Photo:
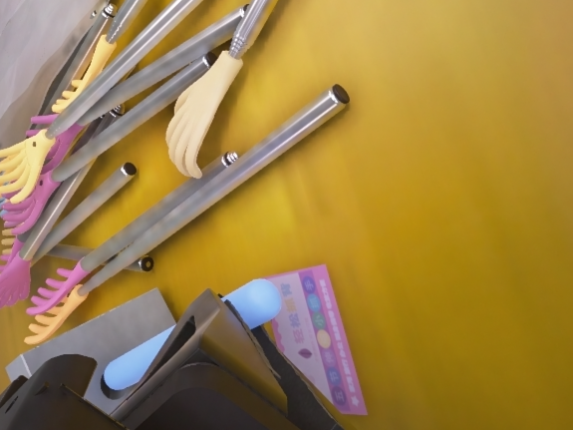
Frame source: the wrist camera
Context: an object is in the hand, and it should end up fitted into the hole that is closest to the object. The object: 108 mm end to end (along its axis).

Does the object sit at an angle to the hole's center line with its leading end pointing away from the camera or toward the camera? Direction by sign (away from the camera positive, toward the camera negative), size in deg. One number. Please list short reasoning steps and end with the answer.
If it were straight, the object would be seen about 29° from end-on
It's seen about 28° from end-on
Its rear end leans 29 - 28 = 1° toward the camera, so its leading end points away from the camera
So: 1
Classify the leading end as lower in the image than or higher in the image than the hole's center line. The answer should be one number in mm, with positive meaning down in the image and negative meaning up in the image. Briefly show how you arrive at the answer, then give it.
Leading end at (115, 376), hole at (114, 383)
Gap along the axis ≈ 2.5 mm
Pushed straight in, it lands at (112, 377)
Its miss has a component of 5.9 px up in the image
Scale that way ≈ 2.31 px/mm
Offset = 5.9 / 2.31 = 2.6 mm
So: -2.6
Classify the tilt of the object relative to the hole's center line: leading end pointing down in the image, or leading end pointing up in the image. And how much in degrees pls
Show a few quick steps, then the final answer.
Leading end at (115, 376)
50 mm back along its center line: (173, 346)
If it were straight, that would be at (173, 343)
The difference has a component of 2.0 px down in the image
At about 2.71 px/mm, that's 2.0 / 2.71 = 0.7 mm
Its rear end leans asin(0.7 / 50) = 1° that way, so its leading end points up in the image
So: Up, 1°
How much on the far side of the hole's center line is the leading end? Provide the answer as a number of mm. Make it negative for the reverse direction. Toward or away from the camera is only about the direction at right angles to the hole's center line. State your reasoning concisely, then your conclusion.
Leading end at (115, 376), hole at (114, 383)
Gap along the axis ≈ 2.5 mm
Pushed straight in, it lands at (112, 377)
Its miss has a component of 1.0 px away from the camera
Scale that way ≈ 2.1 px/mm
Offset = 1.0 / 2.1 = 0.5 mm
So: 0.5
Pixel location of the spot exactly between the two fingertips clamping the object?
(222, 317)
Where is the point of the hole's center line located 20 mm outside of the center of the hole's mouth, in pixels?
(135, 372)
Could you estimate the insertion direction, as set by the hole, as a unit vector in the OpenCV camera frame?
[-0.59, 0.52, 0.62]
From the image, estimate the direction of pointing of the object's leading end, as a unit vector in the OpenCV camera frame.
[-0.59, 0.51, 0.63]
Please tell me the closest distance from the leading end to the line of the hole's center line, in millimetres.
2.6 mm
